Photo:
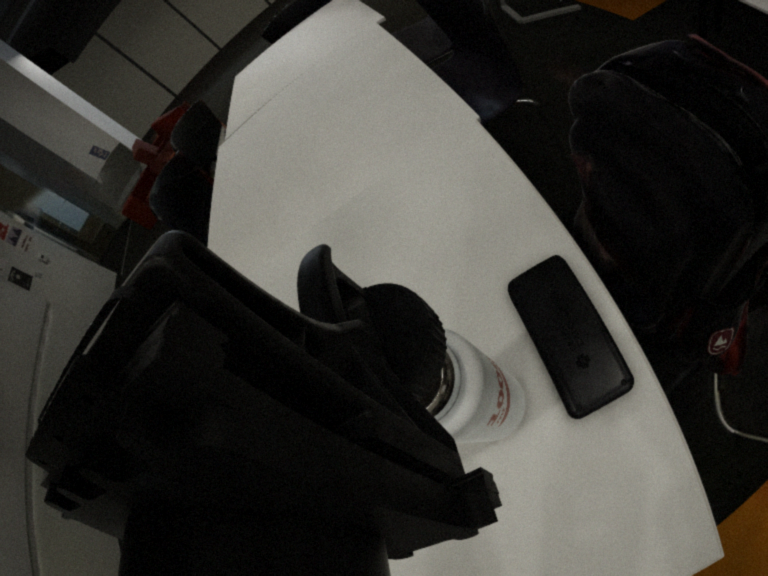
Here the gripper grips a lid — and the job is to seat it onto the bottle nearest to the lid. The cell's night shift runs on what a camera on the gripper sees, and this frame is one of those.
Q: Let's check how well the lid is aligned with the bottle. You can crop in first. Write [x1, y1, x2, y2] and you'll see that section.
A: [260, 210, 550, 500]
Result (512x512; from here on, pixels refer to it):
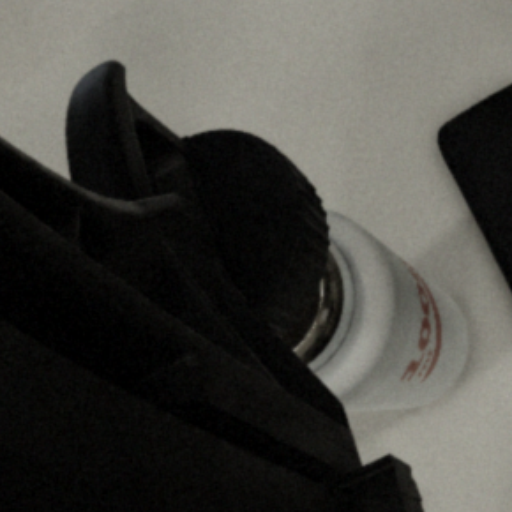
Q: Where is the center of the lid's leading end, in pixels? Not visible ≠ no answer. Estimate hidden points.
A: (231, 254)
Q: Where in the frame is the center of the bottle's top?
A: (252, 293)
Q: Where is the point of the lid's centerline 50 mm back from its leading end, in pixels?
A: (134, 197)
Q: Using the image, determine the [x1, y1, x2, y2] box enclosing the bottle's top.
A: [188, 218, 323, 369]
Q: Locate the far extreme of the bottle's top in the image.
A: (193, 268)
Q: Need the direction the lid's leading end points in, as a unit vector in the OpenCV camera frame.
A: [0.52, 0.43, 0.74]
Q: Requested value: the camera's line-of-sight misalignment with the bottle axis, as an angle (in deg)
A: 30°
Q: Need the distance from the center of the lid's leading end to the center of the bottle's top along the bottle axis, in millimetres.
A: 39.0 mm
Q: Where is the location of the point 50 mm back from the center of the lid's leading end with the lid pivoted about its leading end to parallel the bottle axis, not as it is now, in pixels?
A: (135, 210)
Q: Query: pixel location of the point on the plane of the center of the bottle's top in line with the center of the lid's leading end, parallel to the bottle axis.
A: (283, 276)
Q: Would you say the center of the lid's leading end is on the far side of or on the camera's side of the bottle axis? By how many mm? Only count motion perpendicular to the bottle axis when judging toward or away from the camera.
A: Camera's side, 9.6 mm
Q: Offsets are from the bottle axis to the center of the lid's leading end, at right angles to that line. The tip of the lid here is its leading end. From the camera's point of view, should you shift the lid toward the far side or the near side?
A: The far side
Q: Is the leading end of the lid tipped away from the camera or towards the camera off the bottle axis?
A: Towards
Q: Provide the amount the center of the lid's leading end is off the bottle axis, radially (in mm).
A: 13.8 mm
